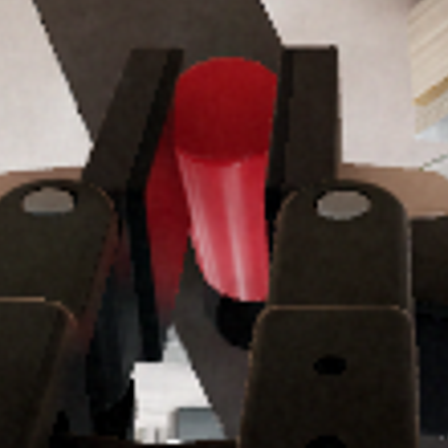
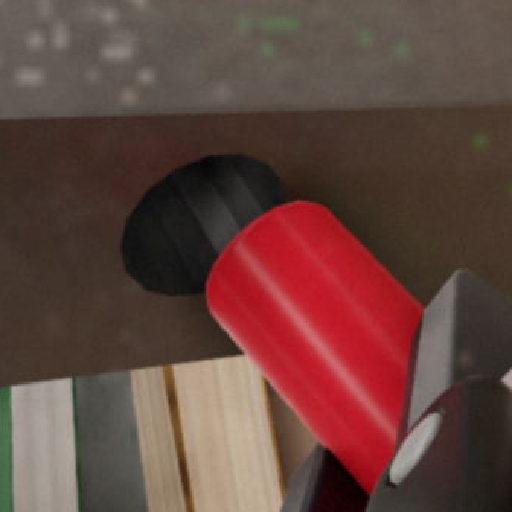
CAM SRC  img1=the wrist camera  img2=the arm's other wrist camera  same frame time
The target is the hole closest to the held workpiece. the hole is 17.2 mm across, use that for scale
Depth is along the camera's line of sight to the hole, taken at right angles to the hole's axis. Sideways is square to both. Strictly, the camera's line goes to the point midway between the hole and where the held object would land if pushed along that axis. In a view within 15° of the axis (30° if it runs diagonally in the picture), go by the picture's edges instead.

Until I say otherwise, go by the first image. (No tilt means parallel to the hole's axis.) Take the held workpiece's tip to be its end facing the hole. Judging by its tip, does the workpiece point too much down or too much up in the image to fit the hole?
down
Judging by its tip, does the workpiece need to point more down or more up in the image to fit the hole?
up
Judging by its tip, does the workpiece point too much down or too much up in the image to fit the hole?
down
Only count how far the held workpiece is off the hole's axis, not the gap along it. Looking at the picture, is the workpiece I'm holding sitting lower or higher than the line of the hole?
higher
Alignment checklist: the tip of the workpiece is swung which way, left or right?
right
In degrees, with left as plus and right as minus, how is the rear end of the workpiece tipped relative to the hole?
+1.7°
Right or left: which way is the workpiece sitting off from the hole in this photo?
left
